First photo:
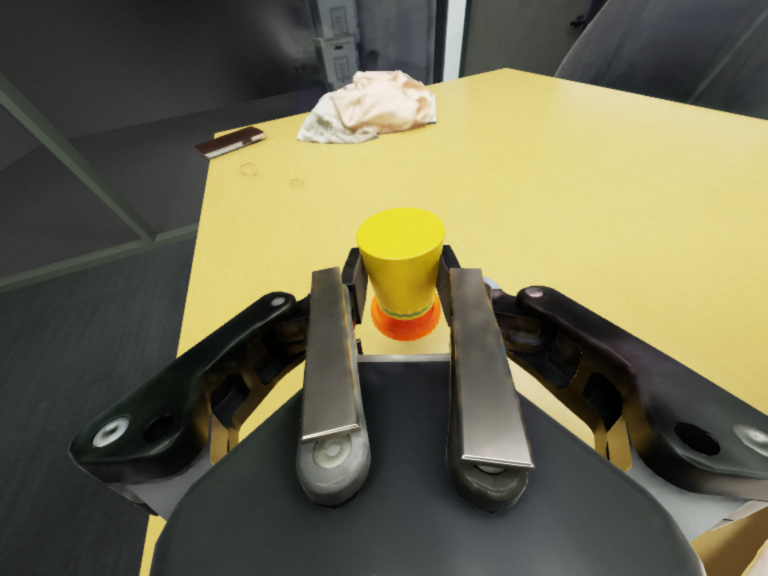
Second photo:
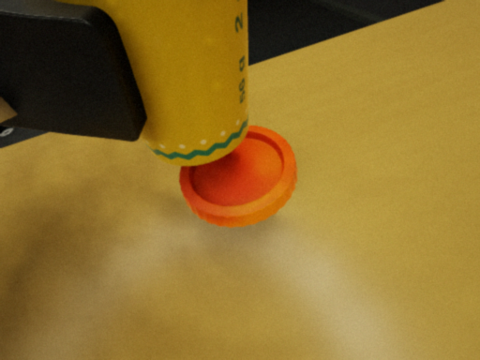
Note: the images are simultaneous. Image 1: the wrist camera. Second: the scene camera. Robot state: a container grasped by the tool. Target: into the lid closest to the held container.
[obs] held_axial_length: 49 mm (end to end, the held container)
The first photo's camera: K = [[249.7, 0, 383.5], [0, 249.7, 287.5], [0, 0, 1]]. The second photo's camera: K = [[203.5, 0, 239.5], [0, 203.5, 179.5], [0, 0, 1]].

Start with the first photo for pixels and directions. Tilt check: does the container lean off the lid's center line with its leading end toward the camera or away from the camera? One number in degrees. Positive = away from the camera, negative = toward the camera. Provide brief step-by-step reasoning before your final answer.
If it were straight, the container would be seen about 38° from end-on
It's seen about 41° from end-on
Its tail end leans 41 - 38 = 3° away from the camera, so its leading end points toward the camera
=> -3
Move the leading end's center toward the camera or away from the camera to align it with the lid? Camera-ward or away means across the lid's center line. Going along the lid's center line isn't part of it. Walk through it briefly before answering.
The first photo: leading end at (405, 297), lid at (405, 304)
The second photo: leading end at (199, 129), lid at (234, 163)
Let g be the gap along the axis, d the offset away from the first photo's camera, and s the offset to the right in the first photo
s ≈ 0.4 mm
In the first photo it looks 4.1 mm out along the axis: 0.59 g + 0.81 d = 4.1
In the second photo it looks 14.7 mm out along the axis: 0.68 g - 0.24 d - 0.69 s = 14.7
Solving: g = 18.9 mm, d = -8.7 mm
=> Away
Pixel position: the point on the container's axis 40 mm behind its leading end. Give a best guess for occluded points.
(400, 245)
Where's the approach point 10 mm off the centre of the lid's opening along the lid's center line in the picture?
(404, 295)
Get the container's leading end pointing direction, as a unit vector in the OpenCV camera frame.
[0.12, 0.68, 0.73]
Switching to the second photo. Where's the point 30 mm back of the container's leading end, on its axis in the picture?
(162, 23)
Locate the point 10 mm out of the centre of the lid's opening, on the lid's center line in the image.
(229, 145)
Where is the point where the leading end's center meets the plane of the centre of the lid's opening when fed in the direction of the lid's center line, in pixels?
(214, 164)
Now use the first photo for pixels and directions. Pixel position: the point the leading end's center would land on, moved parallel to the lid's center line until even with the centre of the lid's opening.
(406, 314)
